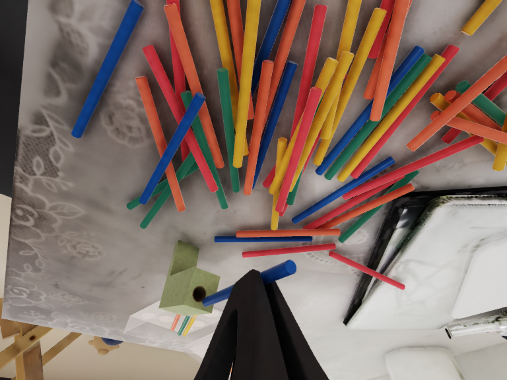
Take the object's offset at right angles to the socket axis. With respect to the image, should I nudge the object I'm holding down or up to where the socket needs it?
up
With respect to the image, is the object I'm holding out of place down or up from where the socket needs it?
down
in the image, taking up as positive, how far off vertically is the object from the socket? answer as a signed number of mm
-4.7 mm
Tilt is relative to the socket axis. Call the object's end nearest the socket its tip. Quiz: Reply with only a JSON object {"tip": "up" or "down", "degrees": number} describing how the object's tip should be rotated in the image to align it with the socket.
{"tip": "up", "degrees": 5}
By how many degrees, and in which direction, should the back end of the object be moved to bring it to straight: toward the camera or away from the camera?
6°, away from the camera
